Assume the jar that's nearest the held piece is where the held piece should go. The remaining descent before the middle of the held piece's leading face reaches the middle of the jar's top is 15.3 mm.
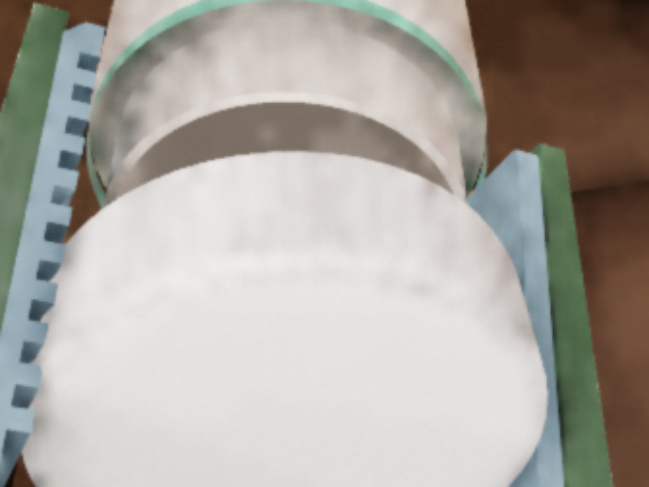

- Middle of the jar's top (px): [287, 238]
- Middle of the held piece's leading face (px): [282, 327]
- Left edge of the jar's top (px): [101, 234]
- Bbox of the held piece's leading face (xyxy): [36, 143, 517, 464]
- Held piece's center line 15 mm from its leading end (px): [290, 445]
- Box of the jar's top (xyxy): [101, 92, 469, 355]
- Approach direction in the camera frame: [-0.04, -0.68, 0.73]
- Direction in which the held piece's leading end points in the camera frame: [-0.11, -0.68, 0.73]
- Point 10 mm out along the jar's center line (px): [286, 301]
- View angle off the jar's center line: 45°
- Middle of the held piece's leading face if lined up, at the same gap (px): [285, 338]
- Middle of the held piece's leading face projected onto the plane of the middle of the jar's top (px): [285, 226]
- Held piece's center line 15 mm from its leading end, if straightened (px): [280, 446]
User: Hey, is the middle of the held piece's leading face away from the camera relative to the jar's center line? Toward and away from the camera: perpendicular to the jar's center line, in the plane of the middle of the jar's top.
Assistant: No
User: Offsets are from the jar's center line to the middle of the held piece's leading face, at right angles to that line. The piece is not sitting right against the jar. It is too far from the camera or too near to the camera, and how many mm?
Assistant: Too near to the camera, by 1.9 mm.
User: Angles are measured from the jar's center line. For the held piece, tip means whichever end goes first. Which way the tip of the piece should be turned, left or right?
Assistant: It should be turned to the right.
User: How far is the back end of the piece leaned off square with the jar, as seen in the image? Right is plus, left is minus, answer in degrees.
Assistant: 4°
